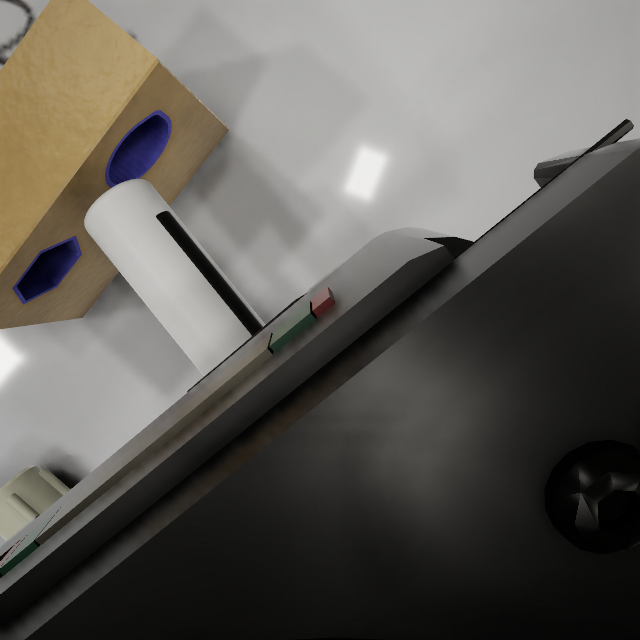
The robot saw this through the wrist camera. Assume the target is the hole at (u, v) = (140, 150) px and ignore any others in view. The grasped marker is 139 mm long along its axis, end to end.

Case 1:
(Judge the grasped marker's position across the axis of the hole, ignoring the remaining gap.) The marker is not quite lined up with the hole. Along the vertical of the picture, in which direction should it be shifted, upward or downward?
Upward
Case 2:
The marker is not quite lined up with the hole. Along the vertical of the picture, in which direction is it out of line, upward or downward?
Downward
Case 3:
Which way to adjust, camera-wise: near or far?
Far.
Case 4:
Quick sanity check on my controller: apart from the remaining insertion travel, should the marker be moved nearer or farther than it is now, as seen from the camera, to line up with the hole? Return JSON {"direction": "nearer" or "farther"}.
{"direction": "farther"}
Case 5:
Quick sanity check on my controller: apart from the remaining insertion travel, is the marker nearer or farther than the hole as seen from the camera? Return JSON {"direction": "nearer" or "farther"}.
{"direction": "nearer"}
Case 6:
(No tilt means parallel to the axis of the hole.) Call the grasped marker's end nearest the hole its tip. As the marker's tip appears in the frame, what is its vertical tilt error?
Tip tilted up
